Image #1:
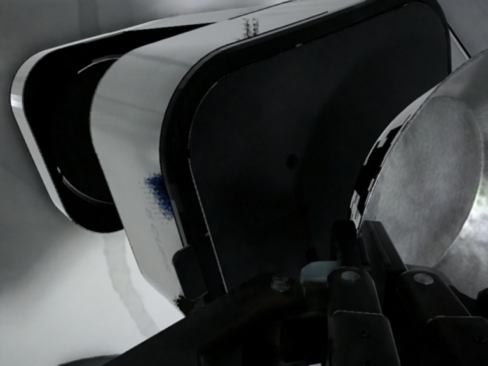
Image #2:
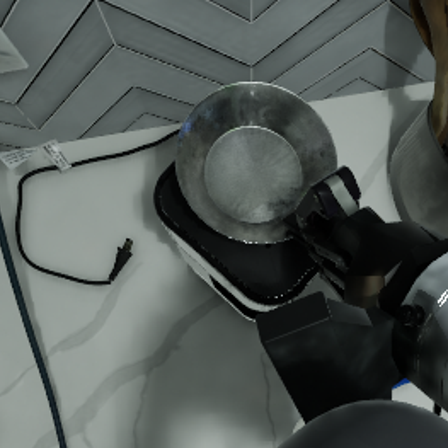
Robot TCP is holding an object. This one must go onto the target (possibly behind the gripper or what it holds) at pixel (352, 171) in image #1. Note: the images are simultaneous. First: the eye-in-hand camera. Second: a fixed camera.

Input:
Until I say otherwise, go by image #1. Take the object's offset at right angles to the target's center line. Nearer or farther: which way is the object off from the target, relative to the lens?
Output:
Farther
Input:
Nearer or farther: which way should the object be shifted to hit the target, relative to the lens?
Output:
Nearer
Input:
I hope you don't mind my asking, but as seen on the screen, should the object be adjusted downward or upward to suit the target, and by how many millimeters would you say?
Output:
Upward, 3.0 mm
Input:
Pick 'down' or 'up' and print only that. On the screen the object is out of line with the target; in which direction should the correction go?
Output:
up
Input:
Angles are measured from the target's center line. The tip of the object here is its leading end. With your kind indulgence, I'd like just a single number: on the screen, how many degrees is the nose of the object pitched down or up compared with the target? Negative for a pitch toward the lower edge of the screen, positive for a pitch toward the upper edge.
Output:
+6.4°
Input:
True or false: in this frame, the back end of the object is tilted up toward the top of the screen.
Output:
False
